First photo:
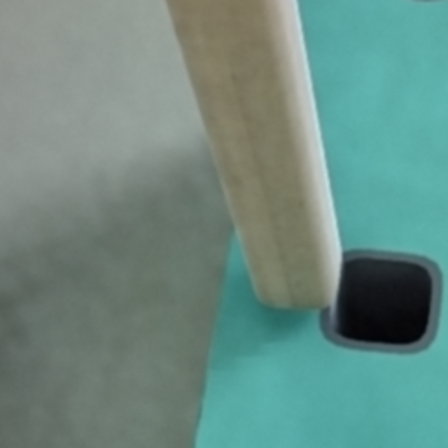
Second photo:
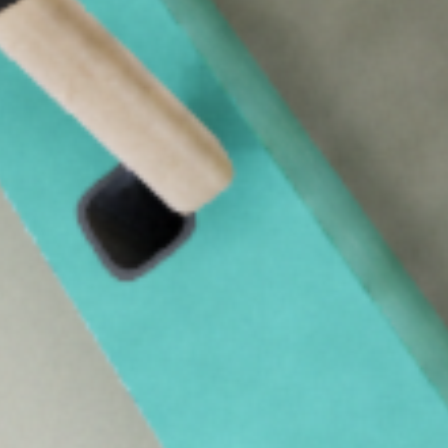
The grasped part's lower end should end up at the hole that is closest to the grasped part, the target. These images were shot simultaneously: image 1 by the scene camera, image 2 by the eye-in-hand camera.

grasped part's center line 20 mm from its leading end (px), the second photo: (116, 99)
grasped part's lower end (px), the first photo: (298, 273)
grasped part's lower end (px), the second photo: (195, 172)
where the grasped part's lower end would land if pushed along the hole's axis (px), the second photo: (201, 177)
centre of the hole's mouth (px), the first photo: (381, 300)
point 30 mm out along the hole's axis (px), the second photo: (29, 147)
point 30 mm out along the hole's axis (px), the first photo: (382, 125)
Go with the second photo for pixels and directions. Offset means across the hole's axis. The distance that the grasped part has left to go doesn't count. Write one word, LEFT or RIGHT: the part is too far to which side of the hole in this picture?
RIGHT
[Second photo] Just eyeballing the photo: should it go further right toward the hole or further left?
It should go further left.
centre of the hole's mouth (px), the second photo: (135, 216)
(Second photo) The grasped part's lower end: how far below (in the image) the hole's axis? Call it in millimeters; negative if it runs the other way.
-3
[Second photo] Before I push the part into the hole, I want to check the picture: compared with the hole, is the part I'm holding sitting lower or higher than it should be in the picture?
higher
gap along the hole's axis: 2 mm
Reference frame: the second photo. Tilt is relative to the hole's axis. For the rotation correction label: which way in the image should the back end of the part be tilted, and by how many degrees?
Right, 3.5°
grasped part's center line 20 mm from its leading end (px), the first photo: (279, 190)
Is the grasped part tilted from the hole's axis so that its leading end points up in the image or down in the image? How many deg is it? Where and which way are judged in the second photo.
9.0° down
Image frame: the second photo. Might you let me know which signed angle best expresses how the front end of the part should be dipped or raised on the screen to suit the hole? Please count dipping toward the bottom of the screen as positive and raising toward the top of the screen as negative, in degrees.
-9.0°
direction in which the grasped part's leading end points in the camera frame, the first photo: [0.05, 0.32, 0.95]
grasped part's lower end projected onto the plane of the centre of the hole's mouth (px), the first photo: (299, 283)
